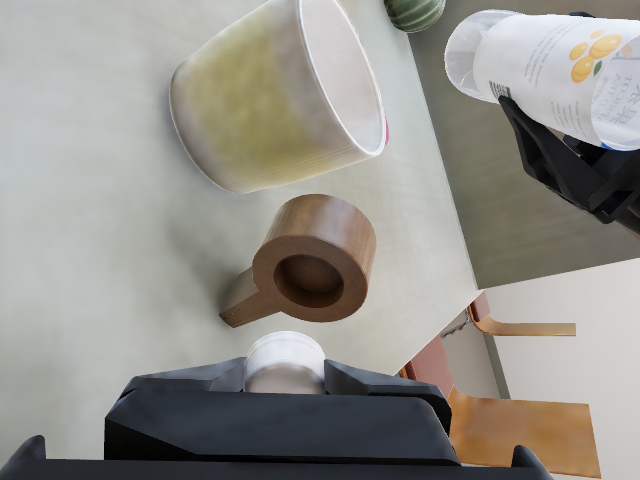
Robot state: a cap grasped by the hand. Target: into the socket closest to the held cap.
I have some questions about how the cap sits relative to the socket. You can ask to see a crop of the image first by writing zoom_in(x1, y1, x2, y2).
zoom_in(220, 210, 420, 410)
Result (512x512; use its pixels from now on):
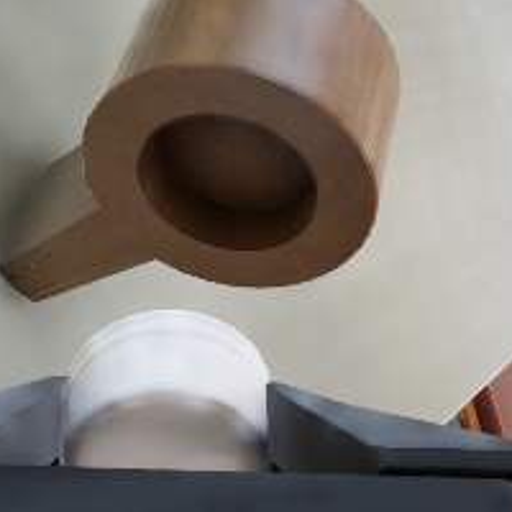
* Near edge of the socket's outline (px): (247, 120)
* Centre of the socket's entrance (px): (226, 185)
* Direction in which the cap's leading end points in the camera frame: [-0.05, -0.43, 0.90]

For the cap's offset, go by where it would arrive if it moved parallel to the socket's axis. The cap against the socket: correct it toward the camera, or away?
toward the camera

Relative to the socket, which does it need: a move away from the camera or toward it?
toward
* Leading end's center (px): (169, 391)
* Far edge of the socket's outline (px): (206, 244)

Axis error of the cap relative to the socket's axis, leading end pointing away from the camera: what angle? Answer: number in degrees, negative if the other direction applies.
+17

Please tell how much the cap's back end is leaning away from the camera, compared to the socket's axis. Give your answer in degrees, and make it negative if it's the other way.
-17
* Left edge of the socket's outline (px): (137, 155)

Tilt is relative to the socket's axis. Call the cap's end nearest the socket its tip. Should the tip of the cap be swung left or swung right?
It should be swung right.
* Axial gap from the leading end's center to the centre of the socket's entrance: 36.9 mm
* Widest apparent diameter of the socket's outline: 186 px
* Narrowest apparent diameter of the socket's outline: 130 px
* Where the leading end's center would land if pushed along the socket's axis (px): (224, 223)
